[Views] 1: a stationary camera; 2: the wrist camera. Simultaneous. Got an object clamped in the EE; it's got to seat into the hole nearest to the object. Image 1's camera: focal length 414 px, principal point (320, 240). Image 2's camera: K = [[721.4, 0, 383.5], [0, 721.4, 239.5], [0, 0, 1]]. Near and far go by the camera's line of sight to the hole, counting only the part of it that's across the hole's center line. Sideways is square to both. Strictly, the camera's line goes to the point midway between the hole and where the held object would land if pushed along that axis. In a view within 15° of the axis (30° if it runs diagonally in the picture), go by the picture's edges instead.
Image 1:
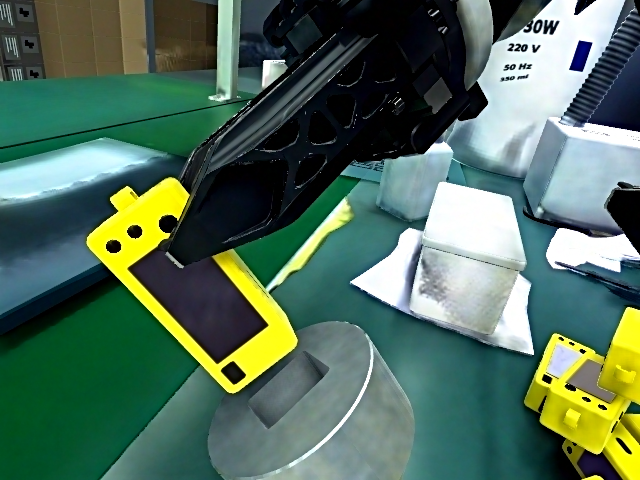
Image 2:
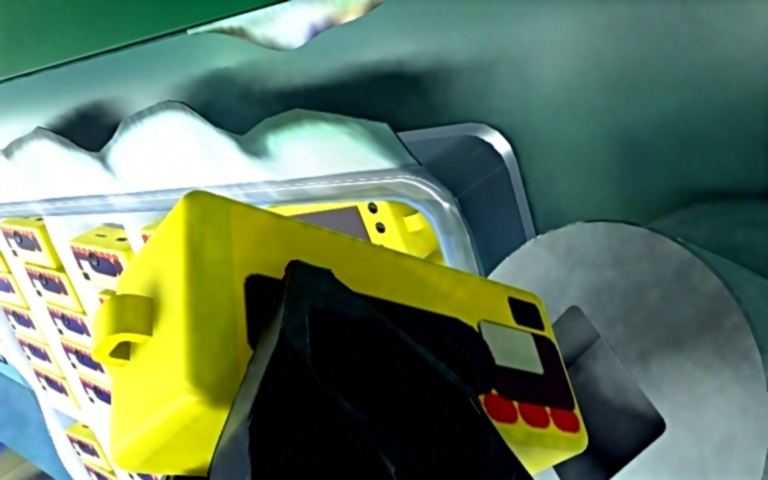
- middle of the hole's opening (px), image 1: (287, 386)
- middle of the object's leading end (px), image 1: (262, 355)
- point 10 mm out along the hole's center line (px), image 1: (271, 365)
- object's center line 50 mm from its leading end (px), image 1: (157, 234)
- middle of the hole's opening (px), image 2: (575, 400)
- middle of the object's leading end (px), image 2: (520, 393)
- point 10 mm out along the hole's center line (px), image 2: (539, 395)
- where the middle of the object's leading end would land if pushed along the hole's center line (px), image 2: (575, 400)
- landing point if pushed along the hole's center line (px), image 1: (287, 386)
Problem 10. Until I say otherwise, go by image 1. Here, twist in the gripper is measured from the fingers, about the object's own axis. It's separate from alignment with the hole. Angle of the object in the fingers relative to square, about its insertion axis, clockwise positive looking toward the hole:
+14°
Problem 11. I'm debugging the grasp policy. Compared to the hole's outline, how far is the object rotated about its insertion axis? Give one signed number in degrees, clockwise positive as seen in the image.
15°
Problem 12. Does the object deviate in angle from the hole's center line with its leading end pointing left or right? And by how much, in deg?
right, 3°
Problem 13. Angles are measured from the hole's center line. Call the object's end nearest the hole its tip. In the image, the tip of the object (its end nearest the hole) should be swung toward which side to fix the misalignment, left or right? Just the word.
left
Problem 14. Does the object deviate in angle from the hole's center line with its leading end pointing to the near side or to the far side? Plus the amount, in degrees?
far side, 1°
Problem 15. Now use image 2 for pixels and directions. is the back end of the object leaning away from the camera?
yes
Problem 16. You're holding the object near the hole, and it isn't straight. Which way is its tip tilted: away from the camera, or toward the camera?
toward
